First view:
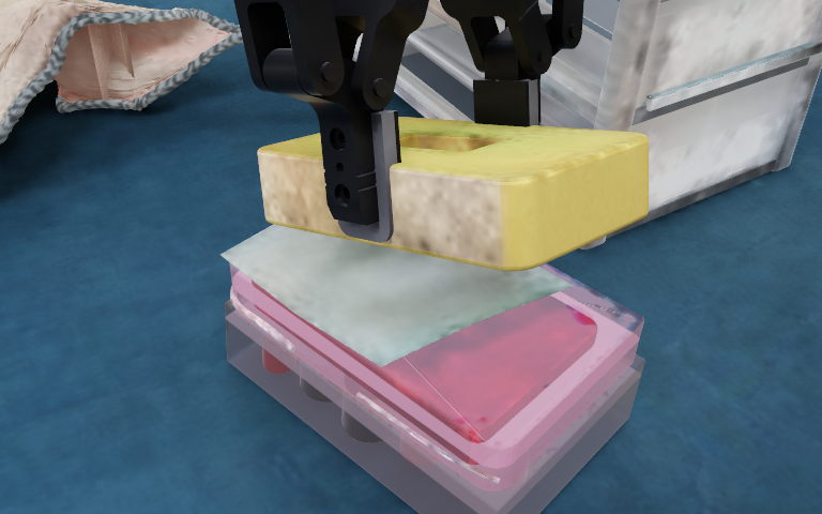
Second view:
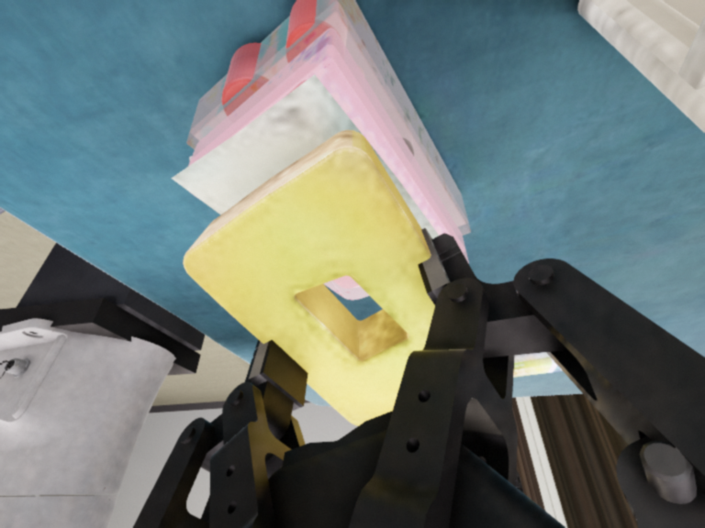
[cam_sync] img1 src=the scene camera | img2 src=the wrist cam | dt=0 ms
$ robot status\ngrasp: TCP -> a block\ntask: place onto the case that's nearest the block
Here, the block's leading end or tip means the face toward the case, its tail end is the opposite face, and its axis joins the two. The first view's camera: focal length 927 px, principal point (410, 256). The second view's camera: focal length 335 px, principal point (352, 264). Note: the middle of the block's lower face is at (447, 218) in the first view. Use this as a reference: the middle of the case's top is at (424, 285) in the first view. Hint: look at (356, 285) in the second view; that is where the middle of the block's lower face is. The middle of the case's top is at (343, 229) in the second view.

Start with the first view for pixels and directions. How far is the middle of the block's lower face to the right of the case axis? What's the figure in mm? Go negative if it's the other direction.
6.0

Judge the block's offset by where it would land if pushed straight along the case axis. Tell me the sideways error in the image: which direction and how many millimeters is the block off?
Right, 6.0 mm

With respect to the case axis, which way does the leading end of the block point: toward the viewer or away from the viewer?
toward

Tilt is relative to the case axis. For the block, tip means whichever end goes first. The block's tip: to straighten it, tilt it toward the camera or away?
Away, by 23°.

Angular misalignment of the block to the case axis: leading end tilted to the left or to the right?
right

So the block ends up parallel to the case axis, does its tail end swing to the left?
no

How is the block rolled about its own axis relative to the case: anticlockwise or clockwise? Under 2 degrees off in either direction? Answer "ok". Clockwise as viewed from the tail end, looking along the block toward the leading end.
ok
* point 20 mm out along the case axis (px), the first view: (427, 240)
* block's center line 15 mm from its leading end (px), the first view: (444, 172)
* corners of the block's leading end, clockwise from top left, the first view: (254, 222), (398, 179), (658, 213), (522, 276)
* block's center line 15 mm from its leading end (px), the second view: (357, 308)
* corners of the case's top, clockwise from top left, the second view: (165, 179), (331, 57), (470, 265), (348, 303)
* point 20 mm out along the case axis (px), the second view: (342, 265)
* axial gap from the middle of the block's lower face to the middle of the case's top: 29.3 mm
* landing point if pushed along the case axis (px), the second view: (355, 231)
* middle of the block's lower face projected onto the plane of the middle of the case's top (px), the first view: (442, 285)

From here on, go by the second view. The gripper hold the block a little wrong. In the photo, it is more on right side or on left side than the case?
Right side

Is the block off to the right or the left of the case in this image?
The right

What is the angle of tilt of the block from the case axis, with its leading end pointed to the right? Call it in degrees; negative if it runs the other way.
0

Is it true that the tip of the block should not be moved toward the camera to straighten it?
No

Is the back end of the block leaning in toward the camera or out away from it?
toward
